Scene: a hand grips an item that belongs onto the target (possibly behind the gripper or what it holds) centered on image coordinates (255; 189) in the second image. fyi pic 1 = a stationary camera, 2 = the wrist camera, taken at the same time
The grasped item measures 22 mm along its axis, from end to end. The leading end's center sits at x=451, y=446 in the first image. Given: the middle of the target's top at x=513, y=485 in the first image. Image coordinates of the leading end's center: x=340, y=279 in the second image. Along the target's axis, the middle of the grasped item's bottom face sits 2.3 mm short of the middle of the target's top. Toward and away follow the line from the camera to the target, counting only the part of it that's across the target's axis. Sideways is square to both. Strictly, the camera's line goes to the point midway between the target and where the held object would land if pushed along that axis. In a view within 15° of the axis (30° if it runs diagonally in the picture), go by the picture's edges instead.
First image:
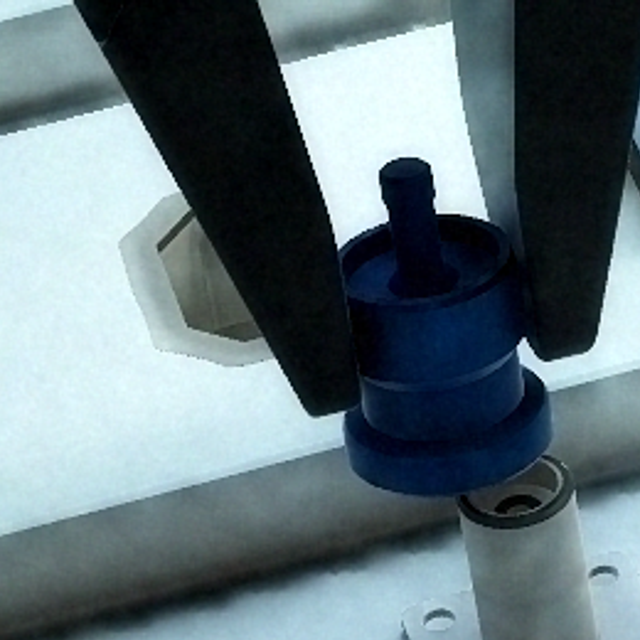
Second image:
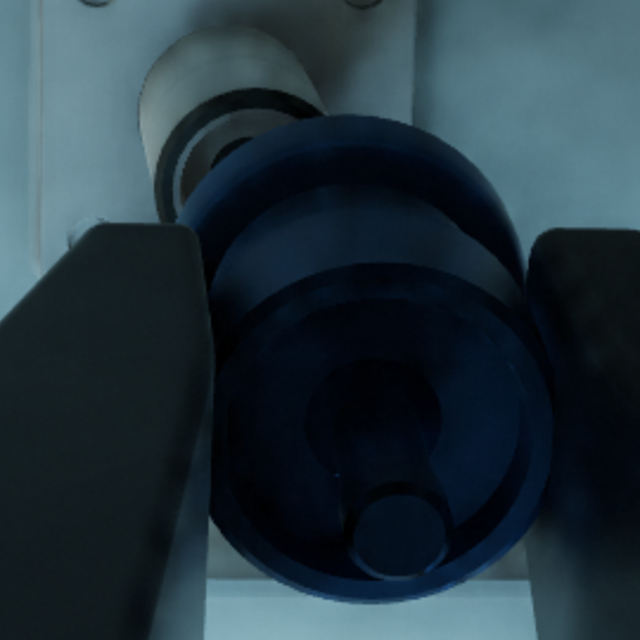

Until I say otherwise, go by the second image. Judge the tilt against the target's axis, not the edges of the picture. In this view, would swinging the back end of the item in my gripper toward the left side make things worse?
Yes
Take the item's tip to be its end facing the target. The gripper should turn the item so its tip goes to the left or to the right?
So the tip goes to the left.
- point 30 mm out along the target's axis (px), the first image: x=453, y=138
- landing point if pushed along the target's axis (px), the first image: x=456, y=471
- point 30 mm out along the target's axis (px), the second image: x=339, y=416
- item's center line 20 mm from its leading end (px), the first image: x=409, y=197
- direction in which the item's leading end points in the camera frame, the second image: [-0.01, -0.30, 0.95]
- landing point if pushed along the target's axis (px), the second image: x=334, y=265
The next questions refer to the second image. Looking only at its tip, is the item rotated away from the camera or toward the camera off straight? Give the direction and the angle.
Toward the camera, 6°
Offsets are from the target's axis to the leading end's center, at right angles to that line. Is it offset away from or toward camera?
Away
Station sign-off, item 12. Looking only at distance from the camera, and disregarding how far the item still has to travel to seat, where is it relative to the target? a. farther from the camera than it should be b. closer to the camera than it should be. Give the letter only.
a
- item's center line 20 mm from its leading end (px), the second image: x=392, y=503
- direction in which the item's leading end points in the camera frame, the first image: [0.11, 0.81, 0.57]
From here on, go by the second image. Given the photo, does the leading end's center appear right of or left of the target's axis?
right
